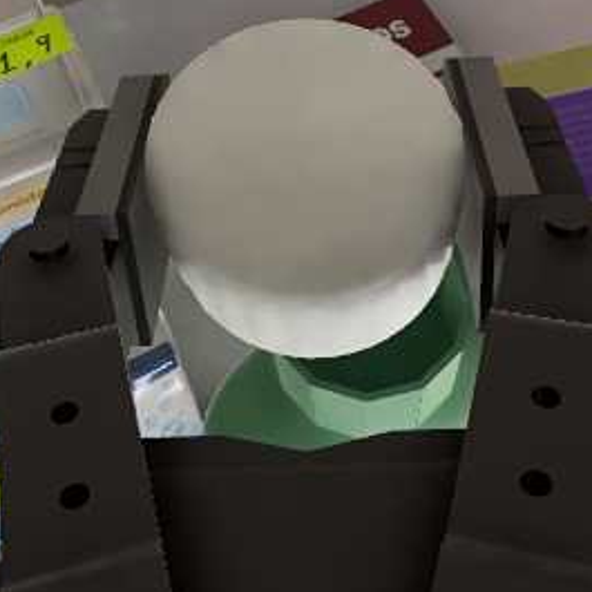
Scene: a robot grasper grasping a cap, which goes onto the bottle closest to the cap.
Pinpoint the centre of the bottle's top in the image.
(366, 294)
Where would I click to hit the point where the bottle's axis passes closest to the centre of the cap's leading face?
(367, 241)
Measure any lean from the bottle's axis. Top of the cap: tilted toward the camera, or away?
Toward
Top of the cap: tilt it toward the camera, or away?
Away
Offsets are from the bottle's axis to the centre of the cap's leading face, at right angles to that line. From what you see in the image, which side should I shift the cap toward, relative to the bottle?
The right
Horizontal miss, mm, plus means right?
-8.5 mm
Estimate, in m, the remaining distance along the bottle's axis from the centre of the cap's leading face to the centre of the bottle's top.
0.0242 m
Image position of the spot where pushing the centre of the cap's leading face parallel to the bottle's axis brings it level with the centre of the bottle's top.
(318, 280)
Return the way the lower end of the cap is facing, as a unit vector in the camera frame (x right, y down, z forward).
[0.08, 0.41, 0.91]
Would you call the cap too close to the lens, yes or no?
No
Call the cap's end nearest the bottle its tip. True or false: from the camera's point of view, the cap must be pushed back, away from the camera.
False
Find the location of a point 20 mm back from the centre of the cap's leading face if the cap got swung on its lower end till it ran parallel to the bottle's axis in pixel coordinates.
(307, 169)
